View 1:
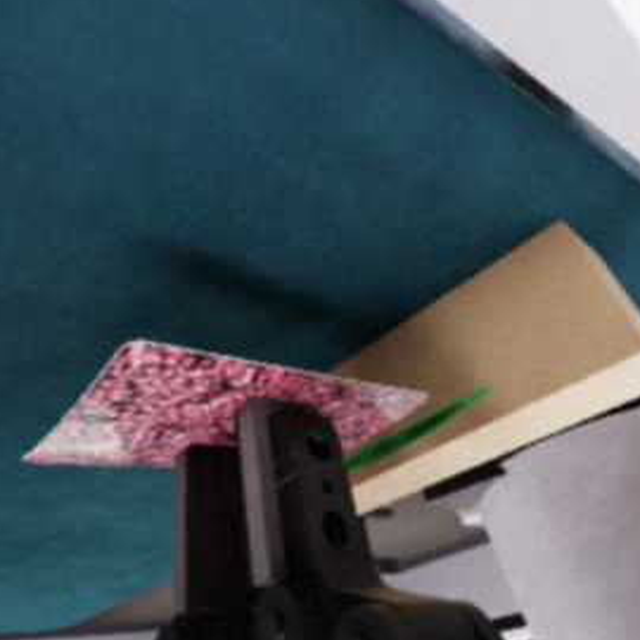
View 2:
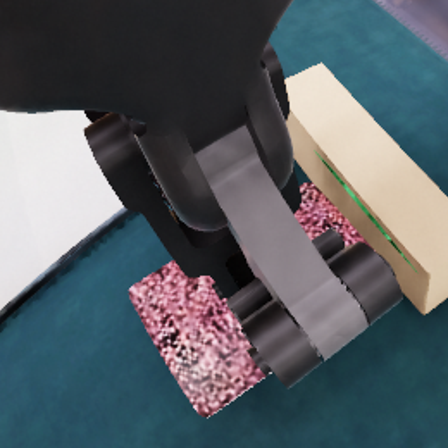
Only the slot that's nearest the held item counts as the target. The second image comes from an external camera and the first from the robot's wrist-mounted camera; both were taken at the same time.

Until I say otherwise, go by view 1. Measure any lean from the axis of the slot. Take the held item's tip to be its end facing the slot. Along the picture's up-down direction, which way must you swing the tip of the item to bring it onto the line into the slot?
Downward
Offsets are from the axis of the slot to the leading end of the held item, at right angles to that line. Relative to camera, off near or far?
Far
